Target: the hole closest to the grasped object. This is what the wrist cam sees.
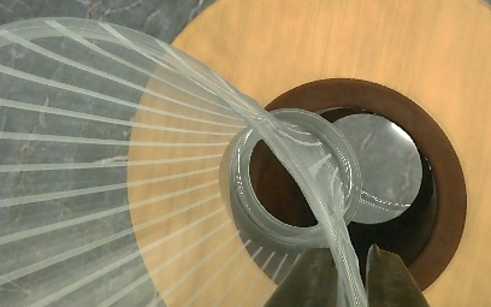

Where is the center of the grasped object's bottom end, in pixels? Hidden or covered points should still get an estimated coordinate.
(297, 175)
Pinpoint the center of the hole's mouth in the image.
(344, 197)
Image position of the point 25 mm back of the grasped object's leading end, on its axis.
(248, 209)
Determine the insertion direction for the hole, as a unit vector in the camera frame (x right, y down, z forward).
[0.21, -0.14, 0.97]
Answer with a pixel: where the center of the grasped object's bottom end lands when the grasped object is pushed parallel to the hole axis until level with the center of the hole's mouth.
(311, 161)
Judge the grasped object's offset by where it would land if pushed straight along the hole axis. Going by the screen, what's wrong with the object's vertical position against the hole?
It's high
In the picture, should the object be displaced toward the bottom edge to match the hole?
Yes
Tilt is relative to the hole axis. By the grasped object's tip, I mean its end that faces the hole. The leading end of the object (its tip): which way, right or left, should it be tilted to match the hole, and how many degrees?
Left, 10°
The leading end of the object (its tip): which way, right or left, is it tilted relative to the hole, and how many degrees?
Right, 10°
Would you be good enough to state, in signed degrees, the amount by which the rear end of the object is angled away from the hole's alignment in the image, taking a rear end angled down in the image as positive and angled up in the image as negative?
+2°
